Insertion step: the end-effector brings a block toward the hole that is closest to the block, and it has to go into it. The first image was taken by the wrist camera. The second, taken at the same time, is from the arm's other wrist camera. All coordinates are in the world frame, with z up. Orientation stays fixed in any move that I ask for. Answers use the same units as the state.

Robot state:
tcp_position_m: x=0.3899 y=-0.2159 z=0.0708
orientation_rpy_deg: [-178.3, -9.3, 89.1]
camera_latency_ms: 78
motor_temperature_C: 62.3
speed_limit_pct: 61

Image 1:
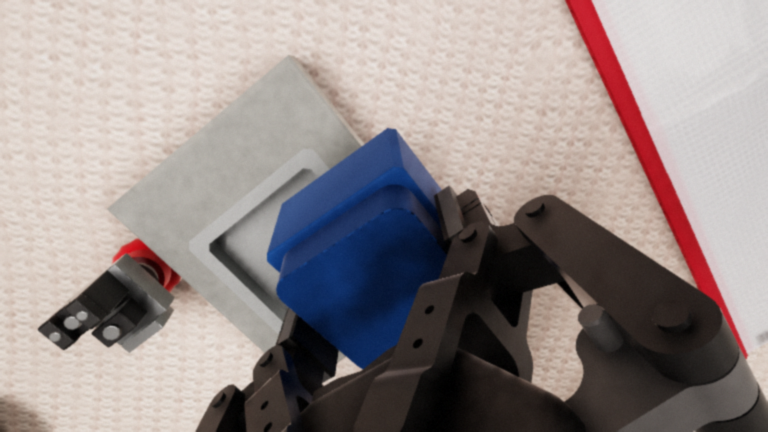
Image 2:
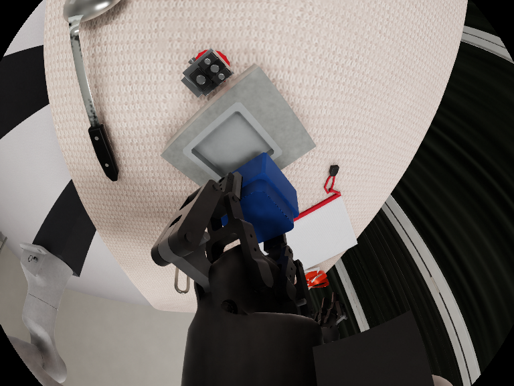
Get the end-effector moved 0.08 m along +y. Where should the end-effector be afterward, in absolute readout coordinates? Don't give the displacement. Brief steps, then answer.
Now at x=0.3899 y=-0.2159 z=0.0708
Move by x=0.0000 y=0.0800 z=0.0000
x: 0.3899 + 0.0000 = 0.3899
y: -0.2159 + 0.0800 = -0.1359
z: 0.0708 + 0.0000 = 0.0708
Final answer: x=0.3899 y=-0.1359 z=0.0708
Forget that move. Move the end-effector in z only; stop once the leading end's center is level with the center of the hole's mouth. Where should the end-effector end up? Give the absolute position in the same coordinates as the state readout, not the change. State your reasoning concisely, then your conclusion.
Now at x=0.3899 y=-0.2159 z=0.0708
Move by x=0.0000 y=0.0000 z=-0.0166
x: 0.3899 + 0.0000 = 0.3899
y: -0.2159 + 0.0000 = -0.2159
z: 0.0708 - 0.0166 = 0.0542
Final answer: x=0.3899 y=-0.2159 z=0.0542
